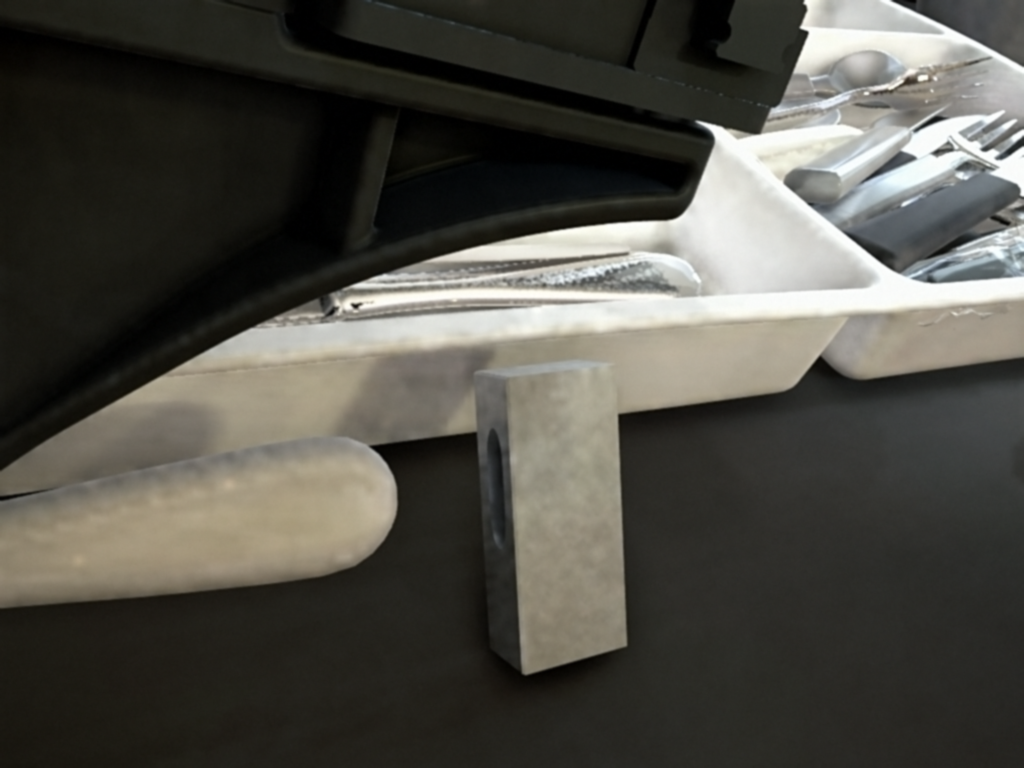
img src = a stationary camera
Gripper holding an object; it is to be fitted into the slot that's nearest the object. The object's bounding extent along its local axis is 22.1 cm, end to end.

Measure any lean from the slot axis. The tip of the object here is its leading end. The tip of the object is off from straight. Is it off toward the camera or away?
away
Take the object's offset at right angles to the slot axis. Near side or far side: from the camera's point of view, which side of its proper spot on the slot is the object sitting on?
Near side
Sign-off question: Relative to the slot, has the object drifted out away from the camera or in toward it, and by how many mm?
In toward the camera, 10.7 mm
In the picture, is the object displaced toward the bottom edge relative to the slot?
No
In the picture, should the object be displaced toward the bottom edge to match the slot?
Yes
